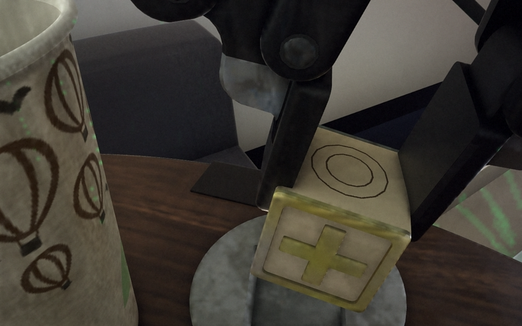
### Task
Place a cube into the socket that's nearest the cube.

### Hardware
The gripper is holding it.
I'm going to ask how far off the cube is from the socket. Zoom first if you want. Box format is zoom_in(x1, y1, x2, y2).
zoom_in(150, 6, 470, 326)
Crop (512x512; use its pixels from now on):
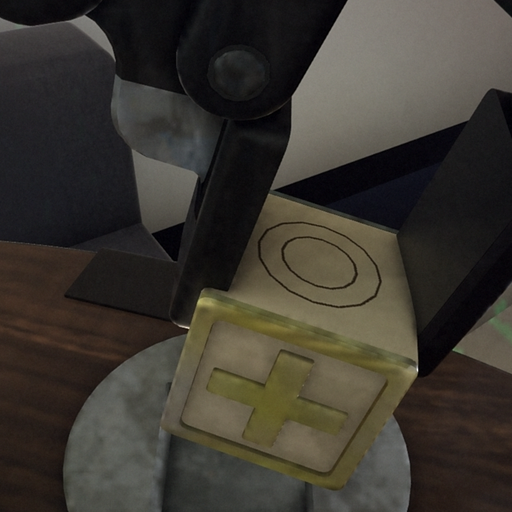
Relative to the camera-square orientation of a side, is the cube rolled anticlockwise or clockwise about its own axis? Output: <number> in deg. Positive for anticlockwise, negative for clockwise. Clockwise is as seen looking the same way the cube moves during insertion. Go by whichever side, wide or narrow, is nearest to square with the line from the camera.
+9.1
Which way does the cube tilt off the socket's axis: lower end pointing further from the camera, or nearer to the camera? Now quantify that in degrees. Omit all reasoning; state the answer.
further, 0.4°
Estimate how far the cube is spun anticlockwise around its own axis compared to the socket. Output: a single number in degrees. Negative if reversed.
-9.3
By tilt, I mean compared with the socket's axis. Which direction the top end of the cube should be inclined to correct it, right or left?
It should be inclined to the left.
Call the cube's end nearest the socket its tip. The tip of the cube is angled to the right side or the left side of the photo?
It is angled to the left side.
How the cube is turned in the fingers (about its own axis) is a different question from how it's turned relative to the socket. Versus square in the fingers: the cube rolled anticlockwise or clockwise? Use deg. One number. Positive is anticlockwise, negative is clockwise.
-8.3
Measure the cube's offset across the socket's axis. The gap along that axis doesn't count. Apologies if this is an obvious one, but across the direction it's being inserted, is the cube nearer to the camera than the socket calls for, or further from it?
nearer
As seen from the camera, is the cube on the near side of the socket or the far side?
near
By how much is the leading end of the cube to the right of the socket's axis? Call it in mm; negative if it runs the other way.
+5.9
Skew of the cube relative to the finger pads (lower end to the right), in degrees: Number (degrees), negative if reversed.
+0.1
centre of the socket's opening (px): [232, 445]
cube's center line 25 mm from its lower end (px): [310, 282]
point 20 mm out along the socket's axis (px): [230, 383]
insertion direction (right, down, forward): [0.07, 0.79, 0.61]
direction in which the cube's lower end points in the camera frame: [-0.20, 0.76, 0.62]
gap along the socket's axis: 31.0 mm
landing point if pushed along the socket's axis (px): [261, 491]
